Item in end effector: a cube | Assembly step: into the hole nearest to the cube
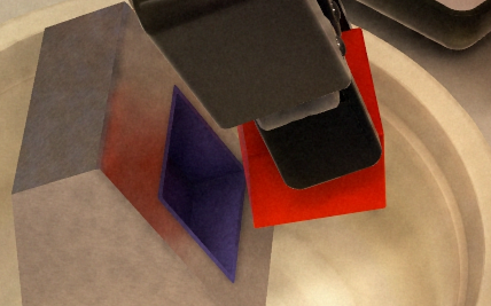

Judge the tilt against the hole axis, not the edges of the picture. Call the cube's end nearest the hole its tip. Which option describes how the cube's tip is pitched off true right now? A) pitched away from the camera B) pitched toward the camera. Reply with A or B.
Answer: B
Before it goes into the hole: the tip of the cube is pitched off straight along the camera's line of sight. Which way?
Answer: Toward the lens
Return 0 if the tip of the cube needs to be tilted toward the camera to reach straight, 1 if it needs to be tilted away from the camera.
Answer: 1
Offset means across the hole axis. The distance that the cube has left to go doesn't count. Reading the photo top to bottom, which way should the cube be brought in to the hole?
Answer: Toward the bottom
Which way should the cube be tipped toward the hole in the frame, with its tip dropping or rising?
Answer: dropping
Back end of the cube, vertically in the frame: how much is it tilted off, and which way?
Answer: 8°, down
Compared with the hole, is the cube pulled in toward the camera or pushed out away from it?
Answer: Pulled in
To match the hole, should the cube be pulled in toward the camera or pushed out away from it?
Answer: Pushed out
